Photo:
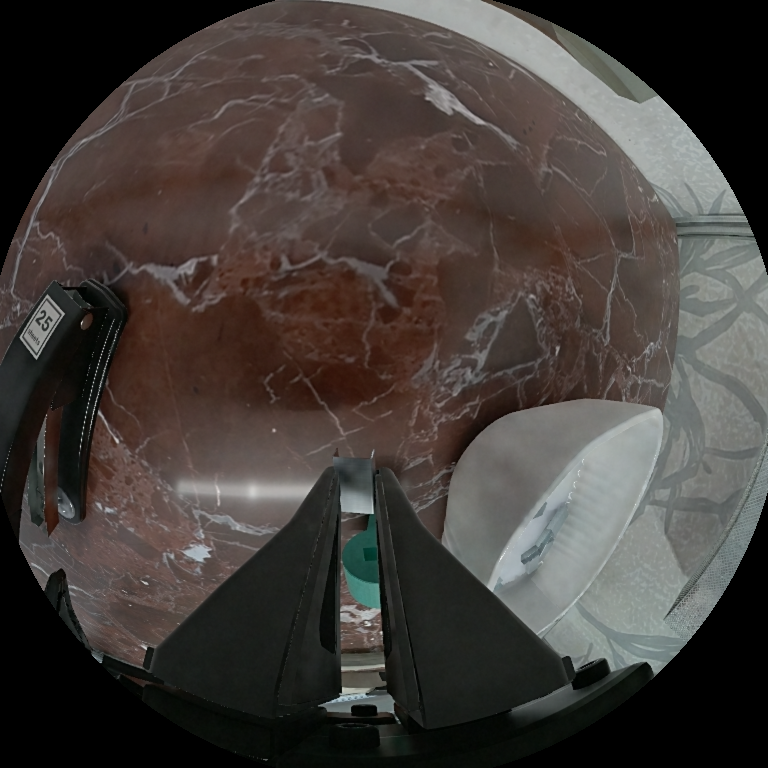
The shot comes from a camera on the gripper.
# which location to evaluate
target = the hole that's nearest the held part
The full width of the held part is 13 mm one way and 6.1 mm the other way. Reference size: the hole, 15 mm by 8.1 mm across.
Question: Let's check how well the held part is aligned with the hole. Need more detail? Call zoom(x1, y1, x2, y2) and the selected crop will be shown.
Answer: zoom(290, 430, 490, 630)
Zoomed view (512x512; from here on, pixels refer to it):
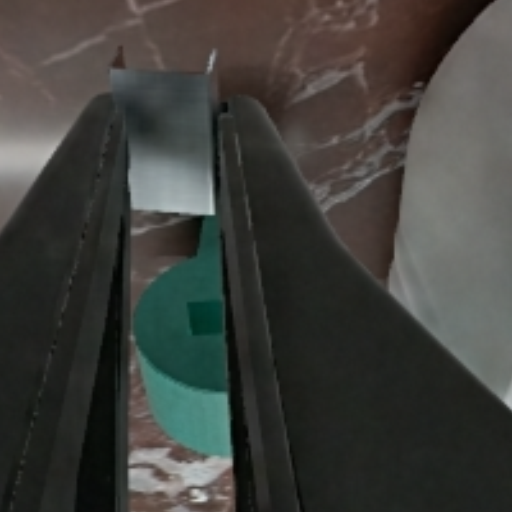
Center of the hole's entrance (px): [230, 316]
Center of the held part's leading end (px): [174, 198]
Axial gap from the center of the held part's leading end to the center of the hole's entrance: 34.1 mm
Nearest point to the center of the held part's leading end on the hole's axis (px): [220, 172]
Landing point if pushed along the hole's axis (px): [191, 341]
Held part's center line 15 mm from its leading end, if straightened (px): [165, 112]
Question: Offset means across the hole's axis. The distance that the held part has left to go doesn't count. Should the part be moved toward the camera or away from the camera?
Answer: away from the camera
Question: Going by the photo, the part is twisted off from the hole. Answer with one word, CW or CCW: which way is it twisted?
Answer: CW
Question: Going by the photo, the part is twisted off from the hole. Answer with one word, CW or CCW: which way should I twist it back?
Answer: CCW
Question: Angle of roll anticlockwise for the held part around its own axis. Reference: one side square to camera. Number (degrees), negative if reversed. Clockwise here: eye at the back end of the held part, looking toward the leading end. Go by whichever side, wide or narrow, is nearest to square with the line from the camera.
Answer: -14
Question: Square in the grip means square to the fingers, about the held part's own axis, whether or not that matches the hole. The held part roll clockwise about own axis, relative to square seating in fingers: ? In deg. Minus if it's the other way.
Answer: +10
